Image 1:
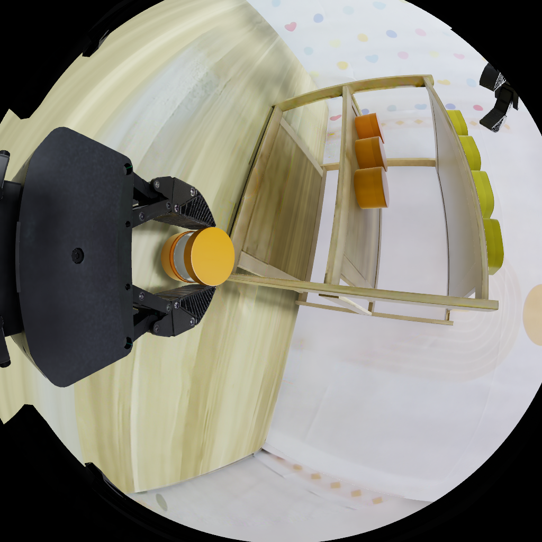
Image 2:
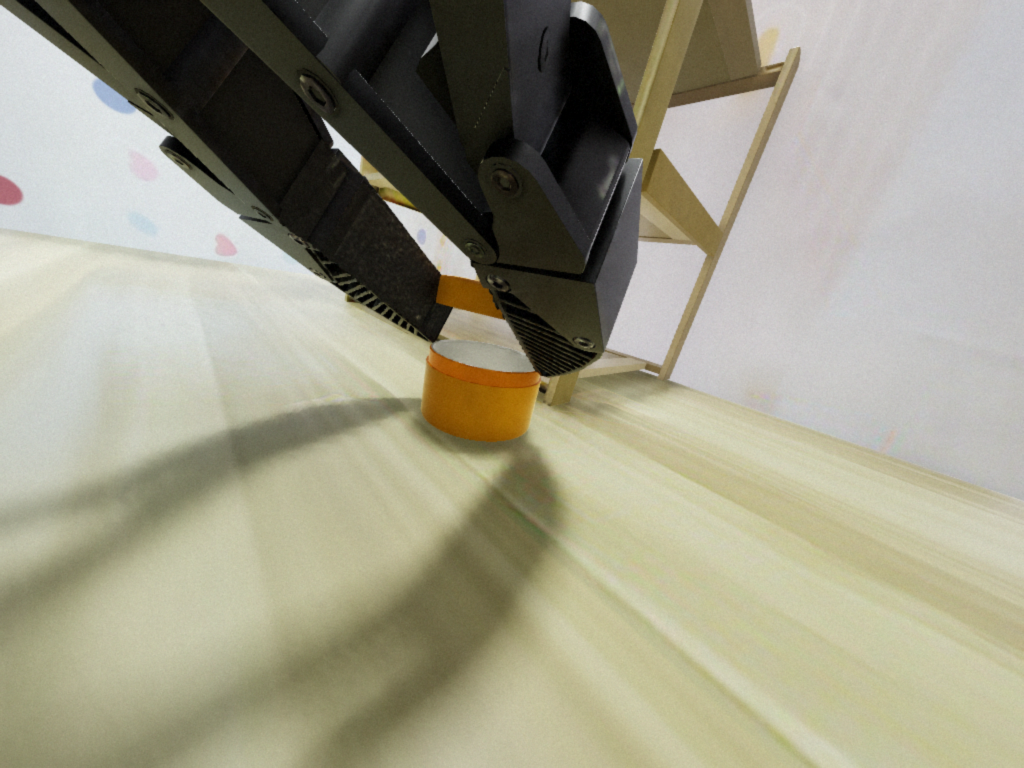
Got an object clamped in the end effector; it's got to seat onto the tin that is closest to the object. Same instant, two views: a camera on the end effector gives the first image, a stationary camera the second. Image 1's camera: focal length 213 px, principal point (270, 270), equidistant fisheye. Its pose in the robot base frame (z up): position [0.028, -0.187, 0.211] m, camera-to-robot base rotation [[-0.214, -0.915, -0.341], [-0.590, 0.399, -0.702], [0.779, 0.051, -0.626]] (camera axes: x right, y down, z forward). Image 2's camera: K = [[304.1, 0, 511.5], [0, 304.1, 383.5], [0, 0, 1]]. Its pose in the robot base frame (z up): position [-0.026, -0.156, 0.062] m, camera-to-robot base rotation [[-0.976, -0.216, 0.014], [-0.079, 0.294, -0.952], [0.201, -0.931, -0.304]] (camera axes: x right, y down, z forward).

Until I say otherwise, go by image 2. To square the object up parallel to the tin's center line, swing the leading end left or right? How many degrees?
2 degrees right
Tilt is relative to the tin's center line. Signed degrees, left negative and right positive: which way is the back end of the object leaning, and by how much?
+2°
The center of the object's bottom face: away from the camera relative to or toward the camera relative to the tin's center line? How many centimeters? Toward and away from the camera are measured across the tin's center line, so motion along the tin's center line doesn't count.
0.20 cm away
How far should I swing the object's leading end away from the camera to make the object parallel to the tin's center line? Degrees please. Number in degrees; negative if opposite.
5
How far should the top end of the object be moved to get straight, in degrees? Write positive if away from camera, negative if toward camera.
-5°
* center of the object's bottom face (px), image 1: (207, 256)
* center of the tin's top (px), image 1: (195, 256)
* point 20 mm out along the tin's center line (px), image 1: (207, 256)
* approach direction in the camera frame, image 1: [-0.78, -0.05, 0.63]
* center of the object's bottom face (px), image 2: (496, 316)
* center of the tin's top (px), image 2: (487, 353)
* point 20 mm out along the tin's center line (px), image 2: (495, 308)
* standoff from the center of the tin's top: 1.65 cm
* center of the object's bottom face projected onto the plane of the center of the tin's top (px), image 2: (489, 353)
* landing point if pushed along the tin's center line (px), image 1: (197, 256)
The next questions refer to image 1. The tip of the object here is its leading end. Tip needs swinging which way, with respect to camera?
Away from the camera.
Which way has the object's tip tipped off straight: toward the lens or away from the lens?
Toward the lens, by 6°.
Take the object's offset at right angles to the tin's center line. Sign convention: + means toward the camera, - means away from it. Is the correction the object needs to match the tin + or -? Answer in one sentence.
The correction is +.
